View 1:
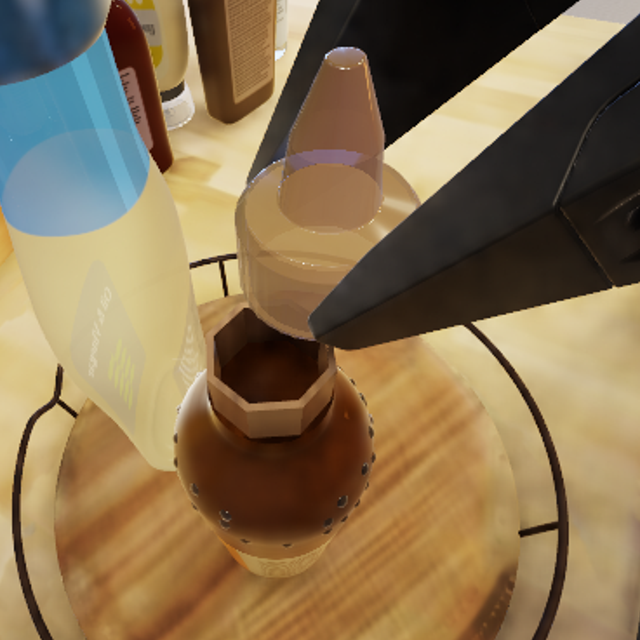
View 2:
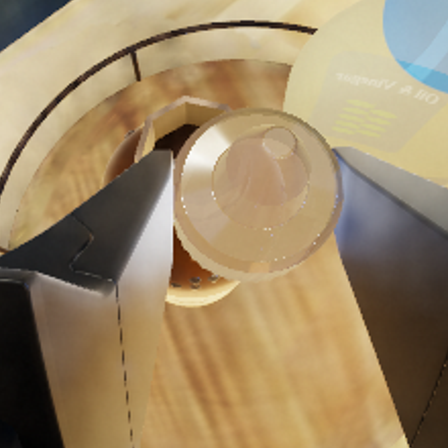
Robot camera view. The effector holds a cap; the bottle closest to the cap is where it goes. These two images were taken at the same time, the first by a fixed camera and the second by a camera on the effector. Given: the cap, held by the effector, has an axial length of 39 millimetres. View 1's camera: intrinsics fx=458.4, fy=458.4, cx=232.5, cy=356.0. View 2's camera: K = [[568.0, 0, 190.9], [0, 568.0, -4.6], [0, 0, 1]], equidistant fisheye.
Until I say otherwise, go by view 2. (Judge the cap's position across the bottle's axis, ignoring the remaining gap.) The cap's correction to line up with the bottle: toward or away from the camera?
Away
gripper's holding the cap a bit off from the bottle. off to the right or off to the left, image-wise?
to the right
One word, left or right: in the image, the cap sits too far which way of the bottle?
right
